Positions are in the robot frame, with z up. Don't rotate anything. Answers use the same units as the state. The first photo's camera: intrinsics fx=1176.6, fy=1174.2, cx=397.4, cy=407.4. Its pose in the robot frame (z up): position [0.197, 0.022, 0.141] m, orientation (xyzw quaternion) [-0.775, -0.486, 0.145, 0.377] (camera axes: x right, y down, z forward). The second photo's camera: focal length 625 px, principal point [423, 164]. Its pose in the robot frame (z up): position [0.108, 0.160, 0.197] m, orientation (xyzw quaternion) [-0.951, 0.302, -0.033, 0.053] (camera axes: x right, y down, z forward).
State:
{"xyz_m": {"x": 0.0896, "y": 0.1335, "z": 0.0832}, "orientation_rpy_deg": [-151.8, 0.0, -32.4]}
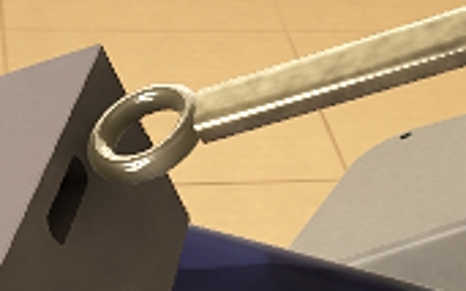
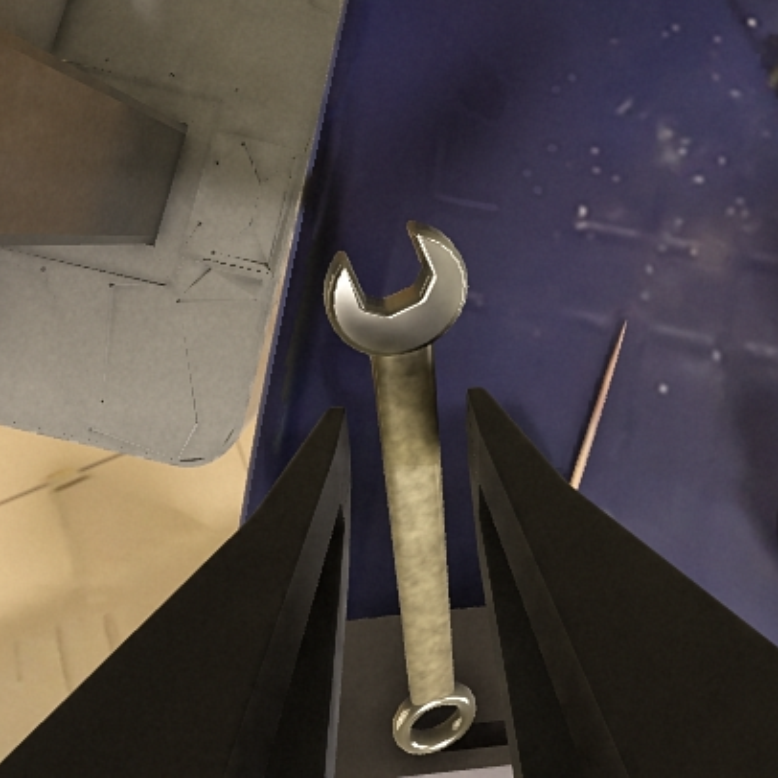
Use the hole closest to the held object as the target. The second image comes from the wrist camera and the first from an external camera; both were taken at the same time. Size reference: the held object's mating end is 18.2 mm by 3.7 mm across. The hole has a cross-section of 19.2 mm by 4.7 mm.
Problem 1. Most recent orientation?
[-151.8, 0.0, -32.4]
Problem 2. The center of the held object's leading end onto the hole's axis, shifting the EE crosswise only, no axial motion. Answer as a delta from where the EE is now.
{"x": 0.0082, "y": -0.0038, "z": -0.0016}
